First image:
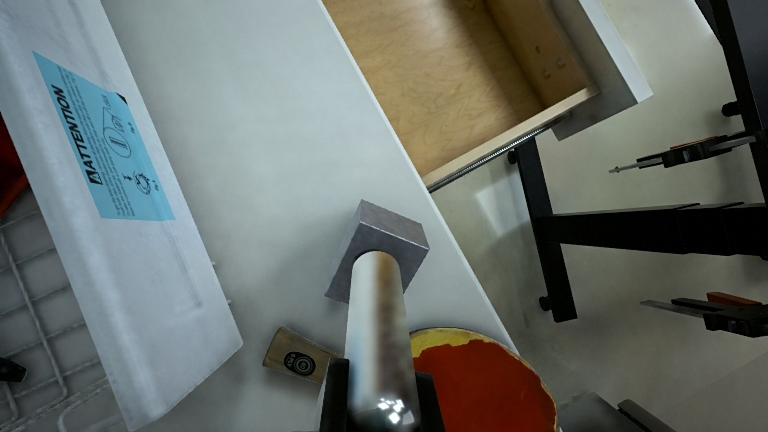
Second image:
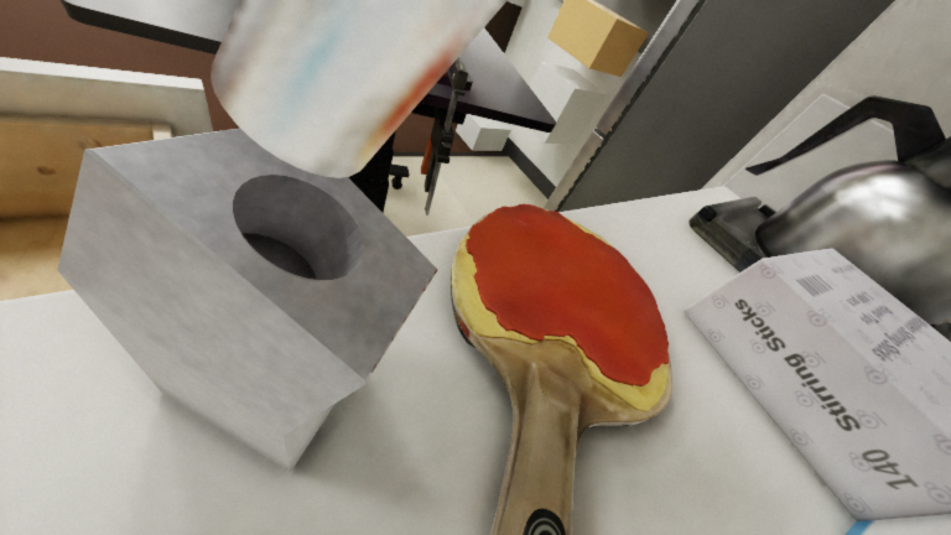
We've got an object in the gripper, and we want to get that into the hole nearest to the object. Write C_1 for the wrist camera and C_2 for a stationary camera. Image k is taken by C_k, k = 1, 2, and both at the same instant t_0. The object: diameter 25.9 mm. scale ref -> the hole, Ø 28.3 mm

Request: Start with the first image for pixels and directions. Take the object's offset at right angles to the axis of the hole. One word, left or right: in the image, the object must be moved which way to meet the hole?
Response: left
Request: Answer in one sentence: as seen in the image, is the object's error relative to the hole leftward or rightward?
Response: Its error is rightward.
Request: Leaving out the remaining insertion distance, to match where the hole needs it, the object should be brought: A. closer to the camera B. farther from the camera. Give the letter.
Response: B
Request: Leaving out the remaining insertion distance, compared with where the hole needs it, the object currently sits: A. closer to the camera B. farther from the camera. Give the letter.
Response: A
